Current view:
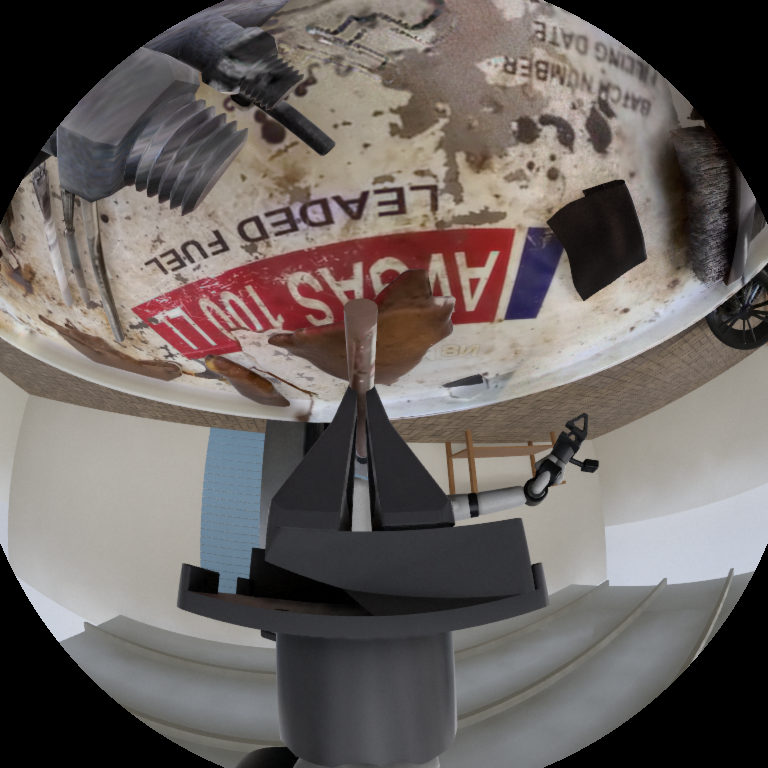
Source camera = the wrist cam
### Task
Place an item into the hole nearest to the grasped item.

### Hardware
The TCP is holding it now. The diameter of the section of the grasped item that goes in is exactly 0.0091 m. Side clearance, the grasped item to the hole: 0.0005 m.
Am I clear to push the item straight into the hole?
Not yet. Tilt the item's back end 14.5° down in the image, pivoting on its leading end. Then guide it straight in.

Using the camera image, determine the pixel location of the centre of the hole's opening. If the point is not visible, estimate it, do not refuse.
[363, 456]

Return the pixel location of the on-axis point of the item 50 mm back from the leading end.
[361, 406]

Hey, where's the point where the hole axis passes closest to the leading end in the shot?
[363, 452]

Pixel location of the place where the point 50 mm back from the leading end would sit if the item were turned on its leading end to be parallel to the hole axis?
[361, 429]

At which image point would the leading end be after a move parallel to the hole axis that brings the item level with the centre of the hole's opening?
[363, 456]

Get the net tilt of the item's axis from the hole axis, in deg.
14.5°
